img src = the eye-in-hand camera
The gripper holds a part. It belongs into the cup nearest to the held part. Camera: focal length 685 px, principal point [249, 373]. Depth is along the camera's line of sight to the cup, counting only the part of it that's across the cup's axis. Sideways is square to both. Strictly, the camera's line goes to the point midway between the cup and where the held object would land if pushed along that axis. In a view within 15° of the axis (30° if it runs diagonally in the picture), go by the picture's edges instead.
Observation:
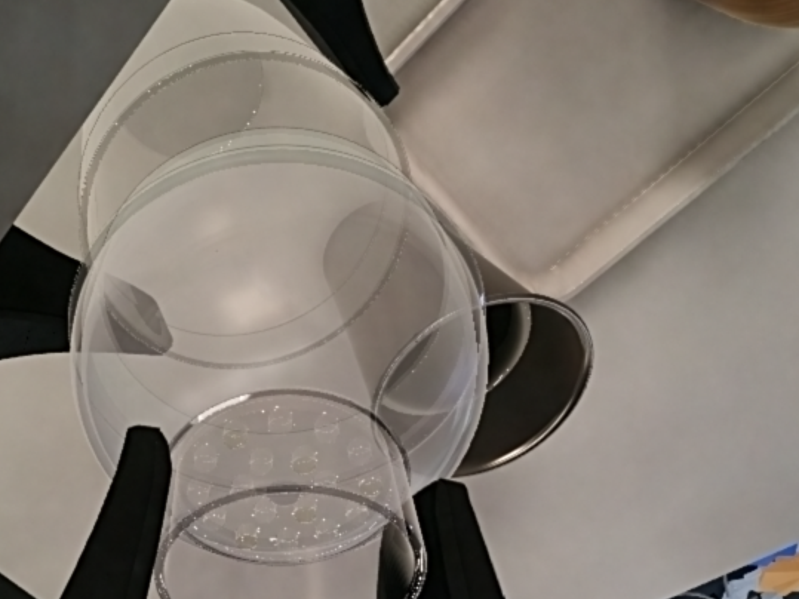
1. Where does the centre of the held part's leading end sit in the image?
[273, 303]
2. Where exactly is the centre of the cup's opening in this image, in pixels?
[251, 232]
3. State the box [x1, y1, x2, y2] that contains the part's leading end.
[97, 127, 451, 432]
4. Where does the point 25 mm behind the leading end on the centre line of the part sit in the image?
[277, 368]
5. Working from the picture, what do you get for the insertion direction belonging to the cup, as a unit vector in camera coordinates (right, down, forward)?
[-0.18, -0.59, 0.79]
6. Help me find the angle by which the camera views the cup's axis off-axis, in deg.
27 deg
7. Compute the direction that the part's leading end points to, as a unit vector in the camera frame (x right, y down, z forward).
[0.00, -0.61, 0.79]
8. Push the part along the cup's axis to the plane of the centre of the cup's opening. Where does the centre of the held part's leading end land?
[253, 254]
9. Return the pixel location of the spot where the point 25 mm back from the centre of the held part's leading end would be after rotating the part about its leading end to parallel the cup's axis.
[299, 365]
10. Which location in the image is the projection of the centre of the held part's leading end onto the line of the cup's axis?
[271, 279]
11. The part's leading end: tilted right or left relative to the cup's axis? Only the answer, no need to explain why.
right
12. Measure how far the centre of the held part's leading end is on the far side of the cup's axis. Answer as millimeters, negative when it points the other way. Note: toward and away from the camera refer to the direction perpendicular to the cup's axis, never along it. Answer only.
6.0
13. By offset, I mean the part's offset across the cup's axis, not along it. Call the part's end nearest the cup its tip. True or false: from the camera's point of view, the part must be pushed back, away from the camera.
False
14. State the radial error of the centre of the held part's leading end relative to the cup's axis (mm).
6.3 mm
